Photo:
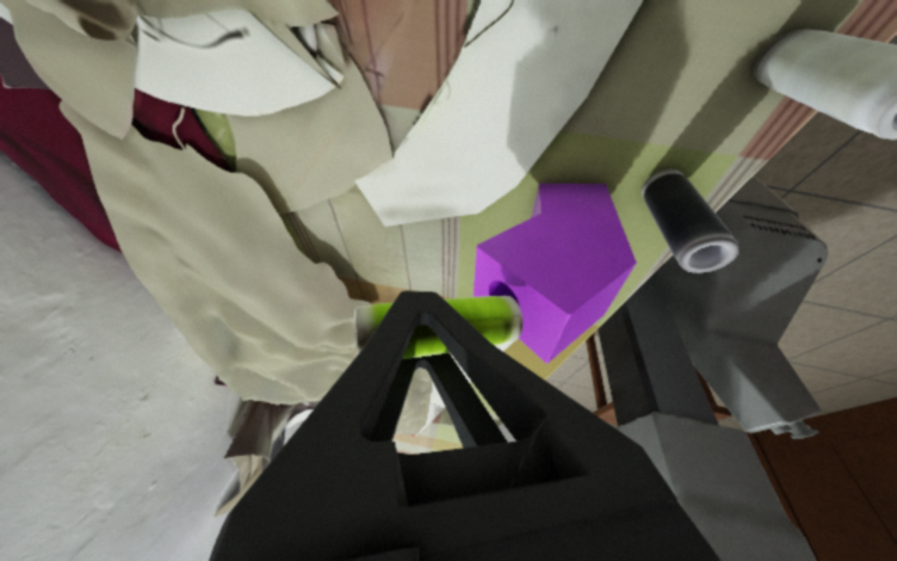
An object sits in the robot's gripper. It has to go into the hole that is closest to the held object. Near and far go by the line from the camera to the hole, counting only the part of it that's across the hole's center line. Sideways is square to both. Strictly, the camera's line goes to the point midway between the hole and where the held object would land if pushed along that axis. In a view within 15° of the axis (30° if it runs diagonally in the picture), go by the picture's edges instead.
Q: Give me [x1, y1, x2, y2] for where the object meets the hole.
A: [280, 140, 660, 520]
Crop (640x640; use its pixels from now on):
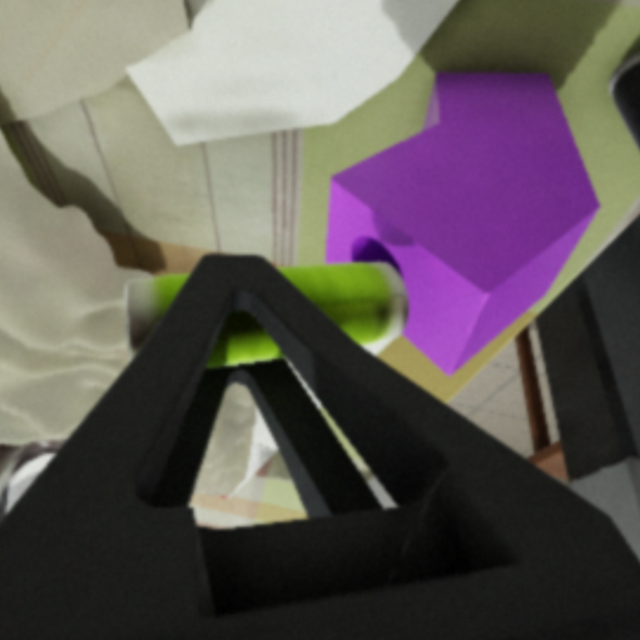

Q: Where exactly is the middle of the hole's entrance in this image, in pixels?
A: (376, 269)

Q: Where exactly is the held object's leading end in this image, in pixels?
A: (387, 300)

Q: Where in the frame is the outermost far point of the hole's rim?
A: (361, 280)

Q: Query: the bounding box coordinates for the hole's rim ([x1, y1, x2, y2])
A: [351, 236, 404, 301]

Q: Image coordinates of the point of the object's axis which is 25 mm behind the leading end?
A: (300, 309)

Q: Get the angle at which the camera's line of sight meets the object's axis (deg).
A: 56°

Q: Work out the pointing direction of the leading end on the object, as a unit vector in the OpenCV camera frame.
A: [0.93, -0.04, 0.37]

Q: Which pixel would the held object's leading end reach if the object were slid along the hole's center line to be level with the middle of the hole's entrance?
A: (414, 281)

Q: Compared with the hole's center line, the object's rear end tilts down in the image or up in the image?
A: up

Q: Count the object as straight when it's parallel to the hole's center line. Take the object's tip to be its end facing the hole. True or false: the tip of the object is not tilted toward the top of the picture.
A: True

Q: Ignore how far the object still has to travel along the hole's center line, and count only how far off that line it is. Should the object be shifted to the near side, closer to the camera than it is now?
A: No

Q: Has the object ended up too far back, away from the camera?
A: No
